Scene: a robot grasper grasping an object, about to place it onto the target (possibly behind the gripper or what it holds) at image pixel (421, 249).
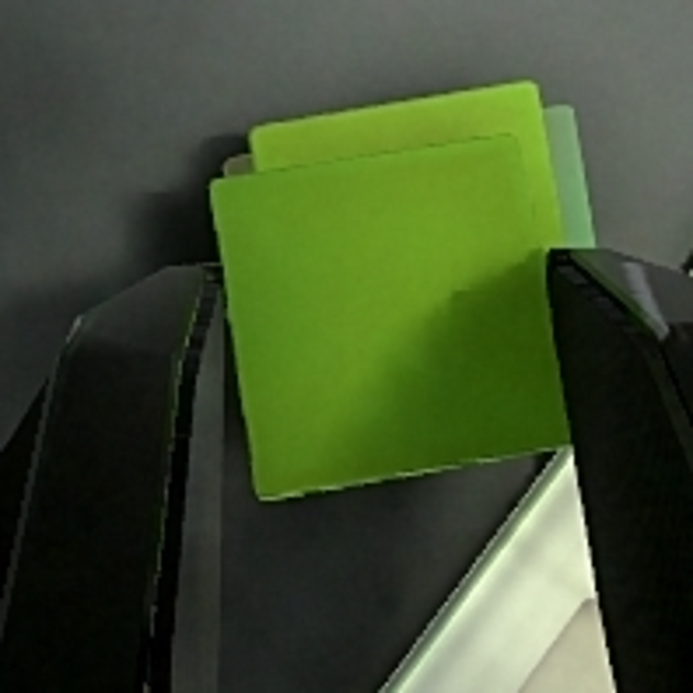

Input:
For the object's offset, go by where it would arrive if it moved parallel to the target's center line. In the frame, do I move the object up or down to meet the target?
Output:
up
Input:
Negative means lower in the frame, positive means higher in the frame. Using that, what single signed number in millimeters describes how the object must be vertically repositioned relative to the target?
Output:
+5 mm
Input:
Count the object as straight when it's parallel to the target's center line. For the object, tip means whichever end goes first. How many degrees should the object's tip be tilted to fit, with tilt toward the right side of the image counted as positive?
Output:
-6°
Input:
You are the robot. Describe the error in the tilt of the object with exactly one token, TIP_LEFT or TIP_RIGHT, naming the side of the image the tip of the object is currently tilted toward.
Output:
TIP_RIGHT
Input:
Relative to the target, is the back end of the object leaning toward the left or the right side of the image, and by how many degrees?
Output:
Toward the left side, 6 degrees
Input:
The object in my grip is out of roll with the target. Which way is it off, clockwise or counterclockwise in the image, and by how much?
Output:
Clockwise, by 2°.
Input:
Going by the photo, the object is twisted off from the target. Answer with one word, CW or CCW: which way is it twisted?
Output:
CW
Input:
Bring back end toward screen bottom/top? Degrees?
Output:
Toward screen bottom, 16°
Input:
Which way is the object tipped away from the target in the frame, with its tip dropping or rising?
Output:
dropping
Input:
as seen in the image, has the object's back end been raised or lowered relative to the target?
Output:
it's been raised.
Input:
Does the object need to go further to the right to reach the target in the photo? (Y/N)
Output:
Y
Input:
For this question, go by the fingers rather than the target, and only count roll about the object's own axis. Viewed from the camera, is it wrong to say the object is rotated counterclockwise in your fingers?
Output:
No
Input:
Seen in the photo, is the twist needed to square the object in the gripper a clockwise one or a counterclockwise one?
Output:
It's a clockwise twist.
